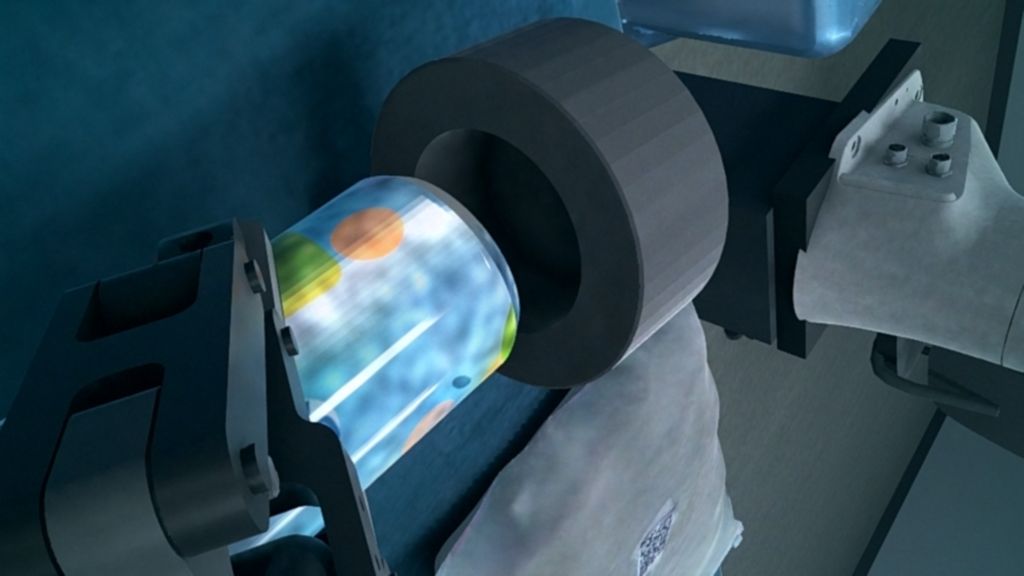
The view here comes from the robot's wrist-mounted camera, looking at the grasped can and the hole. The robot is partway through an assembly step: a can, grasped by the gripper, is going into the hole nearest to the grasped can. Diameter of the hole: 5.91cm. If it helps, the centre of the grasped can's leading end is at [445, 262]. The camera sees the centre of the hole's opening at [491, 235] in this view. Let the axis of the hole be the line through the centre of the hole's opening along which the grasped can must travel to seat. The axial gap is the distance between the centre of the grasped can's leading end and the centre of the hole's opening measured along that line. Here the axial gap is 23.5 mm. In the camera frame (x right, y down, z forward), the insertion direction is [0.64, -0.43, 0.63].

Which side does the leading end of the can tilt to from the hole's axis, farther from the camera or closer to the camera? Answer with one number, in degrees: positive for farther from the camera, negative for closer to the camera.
-7
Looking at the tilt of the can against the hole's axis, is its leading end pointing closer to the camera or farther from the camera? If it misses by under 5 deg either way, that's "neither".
Closer
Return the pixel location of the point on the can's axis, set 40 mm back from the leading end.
[320, 360]
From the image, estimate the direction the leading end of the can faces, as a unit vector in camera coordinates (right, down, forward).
[0.65, -0.56, 0.52]
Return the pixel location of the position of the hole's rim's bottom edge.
[548, 329]
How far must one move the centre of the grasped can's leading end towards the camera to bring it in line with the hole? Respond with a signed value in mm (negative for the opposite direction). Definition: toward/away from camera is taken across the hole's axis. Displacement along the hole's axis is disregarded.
-8
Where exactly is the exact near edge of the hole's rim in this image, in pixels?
[559, 194]
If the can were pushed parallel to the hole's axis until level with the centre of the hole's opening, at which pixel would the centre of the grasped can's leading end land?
[507, 224]
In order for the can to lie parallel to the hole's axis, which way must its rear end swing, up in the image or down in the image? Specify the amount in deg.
Up, 6 deg
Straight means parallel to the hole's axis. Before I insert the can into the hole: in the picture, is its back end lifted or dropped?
Dropped
